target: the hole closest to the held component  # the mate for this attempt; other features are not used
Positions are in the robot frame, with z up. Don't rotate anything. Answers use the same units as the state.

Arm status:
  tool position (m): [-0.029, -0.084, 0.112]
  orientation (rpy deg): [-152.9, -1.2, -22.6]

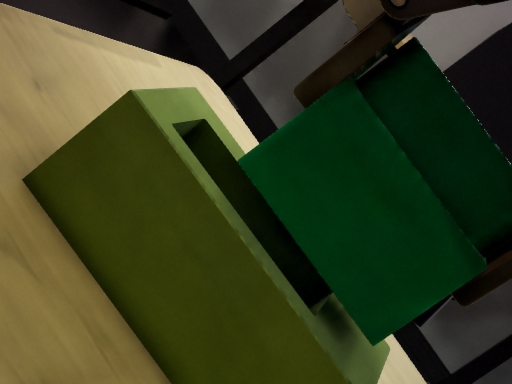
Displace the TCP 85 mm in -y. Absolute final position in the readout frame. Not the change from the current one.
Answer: [-0.029, -0.169, 0.112]
